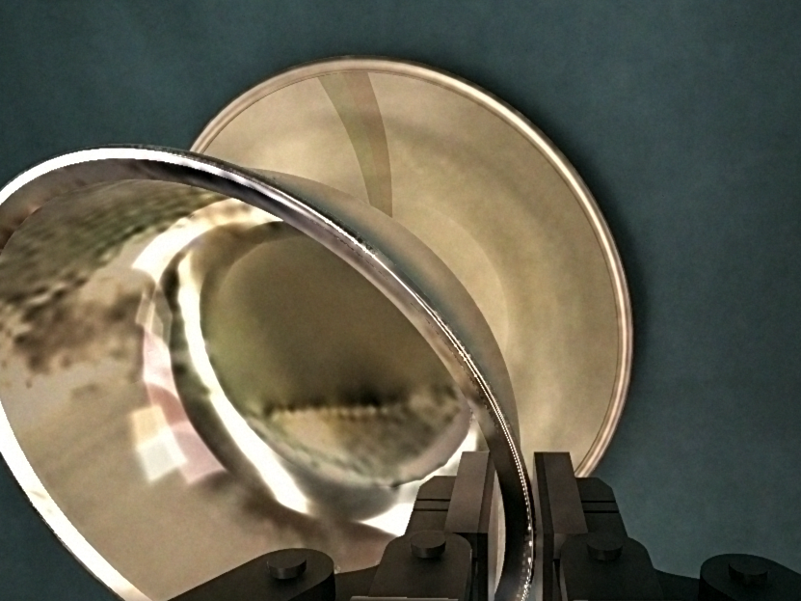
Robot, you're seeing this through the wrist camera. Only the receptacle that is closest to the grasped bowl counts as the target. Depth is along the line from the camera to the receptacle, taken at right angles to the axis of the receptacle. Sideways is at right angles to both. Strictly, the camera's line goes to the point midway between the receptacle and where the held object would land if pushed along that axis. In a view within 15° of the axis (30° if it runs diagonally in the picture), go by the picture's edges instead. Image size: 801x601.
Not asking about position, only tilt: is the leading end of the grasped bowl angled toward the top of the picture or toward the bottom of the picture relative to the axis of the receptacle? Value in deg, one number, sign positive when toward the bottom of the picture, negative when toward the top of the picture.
-6
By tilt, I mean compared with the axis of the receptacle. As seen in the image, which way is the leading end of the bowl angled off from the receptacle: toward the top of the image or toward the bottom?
top
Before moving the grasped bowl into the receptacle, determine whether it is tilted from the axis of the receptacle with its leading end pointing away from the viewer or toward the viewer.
Toward
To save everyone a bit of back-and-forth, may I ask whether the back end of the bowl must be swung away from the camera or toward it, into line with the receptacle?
Toward
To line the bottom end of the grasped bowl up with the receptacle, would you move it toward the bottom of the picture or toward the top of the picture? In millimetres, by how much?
0.8 mm up
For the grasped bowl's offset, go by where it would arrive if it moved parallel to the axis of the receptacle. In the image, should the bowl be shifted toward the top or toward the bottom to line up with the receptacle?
Toward the top
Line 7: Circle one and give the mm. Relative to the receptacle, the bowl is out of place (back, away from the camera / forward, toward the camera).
Back, away from the camera, 0.8 mm
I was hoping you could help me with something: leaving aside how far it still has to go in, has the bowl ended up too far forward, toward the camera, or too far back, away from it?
back
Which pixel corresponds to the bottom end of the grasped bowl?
(333, 363)
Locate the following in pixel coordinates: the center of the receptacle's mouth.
(373, 331)
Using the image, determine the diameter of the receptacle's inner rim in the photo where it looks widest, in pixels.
496
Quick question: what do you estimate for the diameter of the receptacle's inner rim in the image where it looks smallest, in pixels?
425
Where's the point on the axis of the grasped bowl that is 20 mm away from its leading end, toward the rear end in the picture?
(288, 408)
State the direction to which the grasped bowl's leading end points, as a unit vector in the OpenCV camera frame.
[0.34, -0.49, 0.80]
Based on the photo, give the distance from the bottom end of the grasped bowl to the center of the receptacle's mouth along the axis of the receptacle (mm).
22.7
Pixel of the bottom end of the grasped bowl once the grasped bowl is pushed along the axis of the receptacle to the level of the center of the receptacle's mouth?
(373, 335)
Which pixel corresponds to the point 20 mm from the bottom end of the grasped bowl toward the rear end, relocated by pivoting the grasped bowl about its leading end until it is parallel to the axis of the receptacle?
(290, 394)
